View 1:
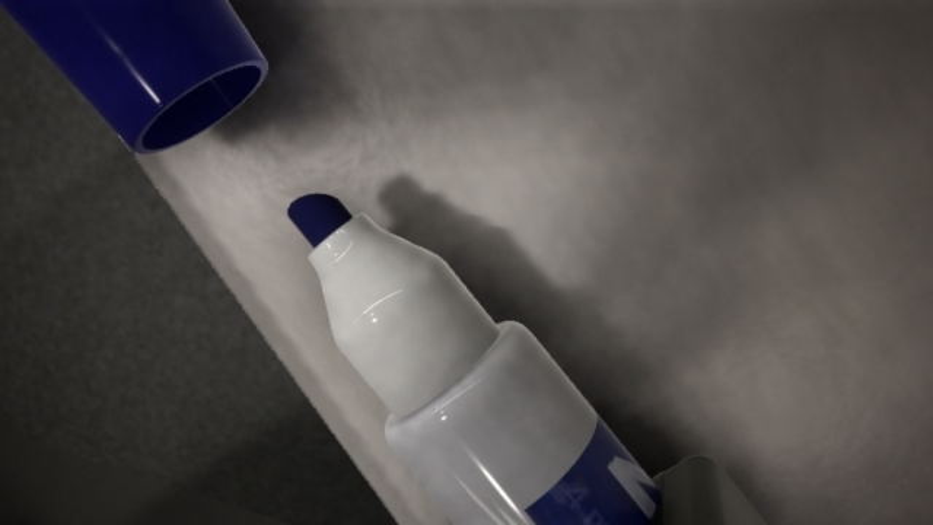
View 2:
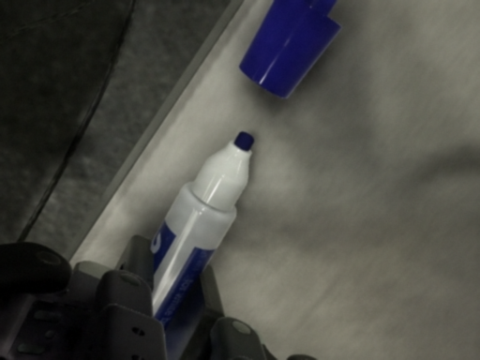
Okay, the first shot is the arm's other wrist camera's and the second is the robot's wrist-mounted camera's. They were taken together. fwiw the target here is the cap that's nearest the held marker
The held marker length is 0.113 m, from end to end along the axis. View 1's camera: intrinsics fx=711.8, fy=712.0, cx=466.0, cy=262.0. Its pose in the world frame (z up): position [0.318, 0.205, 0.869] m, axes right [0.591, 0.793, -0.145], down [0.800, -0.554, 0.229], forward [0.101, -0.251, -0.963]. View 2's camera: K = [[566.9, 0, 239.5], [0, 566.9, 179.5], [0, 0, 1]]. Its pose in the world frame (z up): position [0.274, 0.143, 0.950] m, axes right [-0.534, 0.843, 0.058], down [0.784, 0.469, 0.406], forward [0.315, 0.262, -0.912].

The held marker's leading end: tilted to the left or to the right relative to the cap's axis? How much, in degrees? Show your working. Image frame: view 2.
Leading end at x=249, y=132
50 mm back along its center line: x=166, y=275
If it were straight, that would be at x=158, y=269
The difference has a component of 9.9 px to the right
At about 3.37 px/mm, that's 9.9 / 3.37 = 2.9 mm
Its back end leans asin(2.9 / 50) = 3° that way, so its leading end points to the left
Answer: left, 3°
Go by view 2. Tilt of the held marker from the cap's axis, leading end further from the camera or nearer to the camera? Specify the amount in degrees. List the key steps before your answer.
Leading end at x=249, y=132
50 mm back along its center line: x=166, y=275
If it were straight, that would be at x=158, y=269
The difference has a component of 1.6 px nearer to the camera
At about 1.75 px/mm, that's 1.6 / 1.75 = 0.9 mm
Its back end leans asin(0.9 / 50) = 1° that way, so its leading end points further from the camera
Answer: further, 1°
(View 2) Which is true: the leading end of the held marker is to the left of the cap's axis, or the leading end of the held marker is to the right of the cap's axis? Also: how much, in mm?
right, 4.4 mm
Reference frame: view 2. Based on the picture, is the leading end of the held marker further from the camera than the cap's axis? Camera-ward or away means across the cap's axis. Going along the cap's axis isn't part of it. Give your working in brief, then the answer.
View 2: leading end at x=249, y=132, cap at x=262, y=82
View 1: leading end at x=298, y=199, cap at x=203, y=108
Let g be the gap along the axis, d the offset away from view 2's camera, and s the offset to the right in view 2
s ≈ 4.4 mm
In view 2 it looks 13.2 mm out along the axis: 0.99 g - 0.16 d = 13.2
In view 1 it looks 1.8 mm across the axis (right is positive): 0.6 d + 0.8 s = 1.8
Solving: g = 12.9 mm, d = -2.9 mm
Answer: no
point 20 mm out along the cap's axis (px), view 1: x=328, y=271
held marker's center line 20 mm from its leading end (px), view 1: x=432, y=363
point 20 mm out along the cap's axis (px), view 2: x=223, y=142
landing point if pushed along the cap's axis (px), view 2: x=275, y=92
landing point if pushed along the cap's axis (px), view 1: x=211, y=85
